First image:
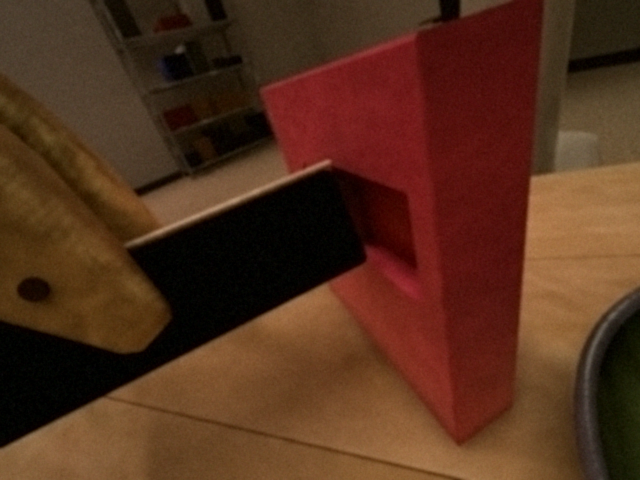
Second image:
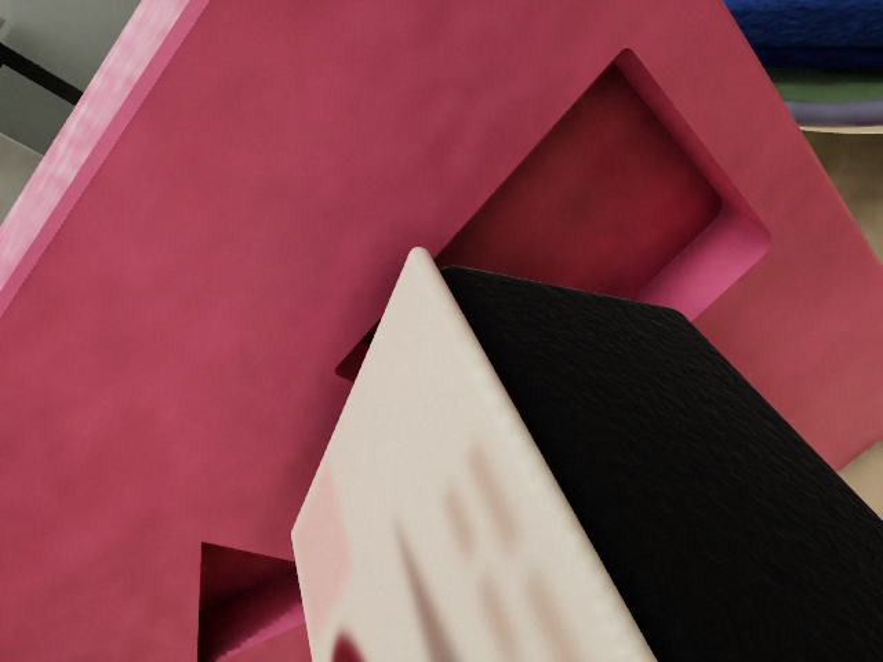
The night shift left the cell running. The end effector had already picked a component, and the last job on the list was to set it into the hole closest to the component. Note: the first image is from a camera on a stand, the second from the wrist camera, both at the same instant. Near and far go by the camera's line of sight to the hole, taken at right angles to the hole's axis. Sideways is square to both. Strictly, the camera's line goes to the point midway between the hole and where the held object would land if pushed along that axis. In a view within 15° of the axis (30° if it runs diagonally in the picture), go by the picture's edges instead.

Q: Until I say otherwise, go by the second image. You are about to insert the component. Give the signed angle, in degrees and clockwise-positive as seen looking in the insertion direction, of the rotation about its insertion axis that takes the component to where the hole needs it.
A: +20.5°
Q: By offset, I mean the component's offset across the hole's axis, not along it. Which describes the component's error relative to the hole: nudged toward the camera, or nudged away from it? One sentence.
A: It's nudged away from the camera.
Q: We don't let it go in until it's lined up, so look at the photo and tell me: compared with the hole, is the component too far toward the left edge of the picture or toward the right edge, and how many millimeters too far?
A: Toward the left edge, 19.1 mm
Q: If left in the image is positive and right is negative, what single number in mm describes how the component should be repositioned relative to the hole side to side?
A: -19.1 mm
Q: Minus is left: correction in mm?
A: 19.1 mm
